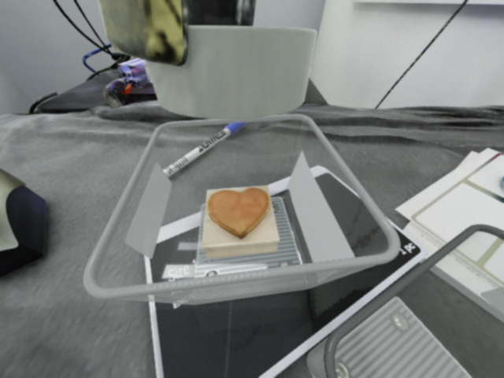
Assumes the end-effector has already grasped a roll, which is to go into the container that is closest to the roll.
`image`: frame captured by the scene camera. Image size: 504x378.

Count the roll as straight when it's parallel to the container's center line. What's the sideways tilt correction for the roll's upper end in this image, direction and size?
Left, 2°

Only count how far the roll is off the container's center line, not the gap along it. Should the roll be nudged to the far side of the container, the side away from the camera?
No

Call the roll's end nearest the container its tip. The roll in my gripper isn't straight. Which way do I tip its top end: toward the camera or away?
Toward the camera.

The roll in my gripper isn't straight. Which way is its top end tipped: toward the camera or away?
Away from the camera.

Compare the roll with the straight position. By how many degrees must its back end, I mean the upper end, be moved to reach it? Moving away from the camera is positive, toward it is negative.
-7°

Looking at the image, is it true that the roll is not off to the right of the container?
Yes
